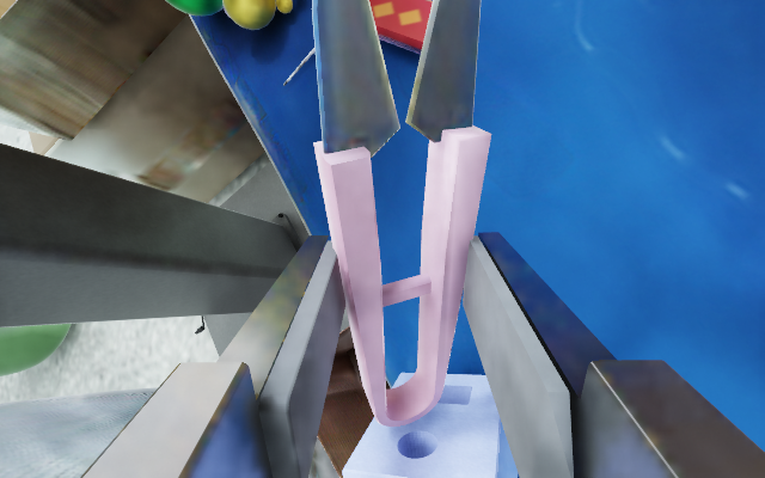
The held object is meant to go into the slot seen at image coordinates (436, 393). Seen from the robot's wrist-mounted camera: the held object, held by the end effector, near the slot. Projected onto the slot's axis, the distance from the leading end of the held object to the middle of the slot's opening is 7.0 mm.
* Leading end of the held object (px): [402, 408]
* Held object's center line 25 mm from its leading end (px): [402, 349]
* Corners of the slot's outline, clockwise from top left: [408, 383], [472, 386], [468, 405], [399, 400]
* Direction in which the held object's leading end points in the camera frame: [0.03, 0.83, 0.56]
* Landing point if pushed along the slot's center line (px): [406, 431]
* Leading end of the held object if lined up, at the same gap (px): [433, 373]
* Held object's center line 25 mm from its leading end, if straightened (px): [389, 322]
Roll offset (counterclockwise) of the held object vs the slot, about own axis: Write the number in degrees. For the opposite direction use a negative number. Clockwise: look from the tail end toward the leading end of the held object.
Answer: 38
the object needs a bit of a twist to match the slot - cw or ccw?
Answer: cw
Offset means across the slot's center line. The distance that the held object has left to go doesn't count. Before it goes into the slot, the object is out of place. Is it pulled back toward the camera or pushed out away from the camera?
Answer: Pulled back
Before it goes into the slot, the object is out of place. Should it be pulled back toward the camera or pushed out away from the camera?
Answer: Pushed out
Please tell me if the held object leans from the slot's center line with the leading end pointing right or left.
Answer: Left
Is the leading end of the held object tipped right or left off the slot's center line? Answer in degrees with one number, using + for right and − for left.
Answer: -6
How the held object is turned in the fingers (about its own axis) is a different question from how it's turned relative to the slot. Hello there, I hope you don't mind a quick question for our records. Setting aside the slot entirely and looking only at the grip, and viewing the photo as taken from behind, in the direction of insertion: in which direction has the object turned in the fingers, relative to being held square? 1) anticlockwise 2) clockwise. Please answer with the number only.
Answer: 1
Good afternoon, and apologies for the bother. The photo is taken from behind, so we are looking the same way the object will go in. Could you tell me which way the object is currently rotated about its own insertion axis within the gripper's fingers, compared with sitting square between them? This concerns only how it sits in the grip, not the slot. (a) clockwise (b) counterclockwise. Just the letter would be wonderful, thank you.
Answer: b
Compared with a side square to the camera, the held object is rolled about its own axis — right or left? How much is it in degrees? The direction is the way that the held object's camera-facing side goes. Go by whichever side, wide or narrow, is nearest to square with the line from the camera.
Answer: 23° right
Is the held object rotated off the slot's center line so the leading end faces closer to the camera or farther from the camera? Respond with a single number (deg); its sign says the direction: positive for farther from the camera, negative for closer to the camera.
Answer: 28
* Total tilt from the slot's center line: 28°
